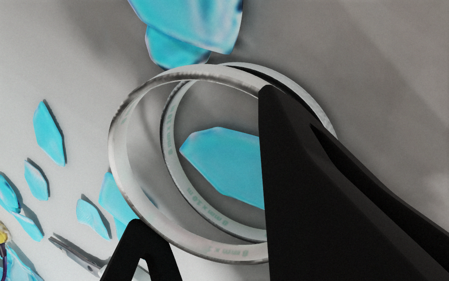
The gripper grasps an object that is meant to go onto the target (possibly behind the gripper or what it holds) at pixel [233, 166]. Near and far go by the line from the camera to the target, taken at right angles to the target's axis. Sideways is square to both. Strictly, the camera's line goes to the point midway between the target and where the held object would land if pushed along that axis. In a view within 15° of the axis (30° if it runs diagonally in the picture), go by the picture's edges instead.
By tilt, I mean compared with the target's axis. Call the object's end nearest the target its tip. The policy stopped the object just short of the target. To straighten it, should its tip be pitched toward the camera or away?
Its tip should be pitched toward the camera.
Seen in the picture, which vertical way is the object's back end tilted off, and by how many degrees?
Down, 12°
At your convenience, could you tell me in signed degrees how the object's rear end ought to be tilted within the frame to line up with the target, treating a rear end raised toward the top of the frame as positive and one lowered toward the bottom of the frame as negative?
+12°
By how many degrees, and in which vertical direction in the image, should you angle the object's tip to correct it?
12° down
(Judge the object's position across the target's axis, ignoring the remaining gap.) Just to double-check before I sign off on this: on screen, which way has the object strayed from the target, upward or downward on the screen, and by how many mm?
Upward, 3.4 mm
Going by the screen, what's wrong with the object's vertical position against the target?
It's high
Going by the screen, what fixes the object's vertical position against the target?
Bring it lower
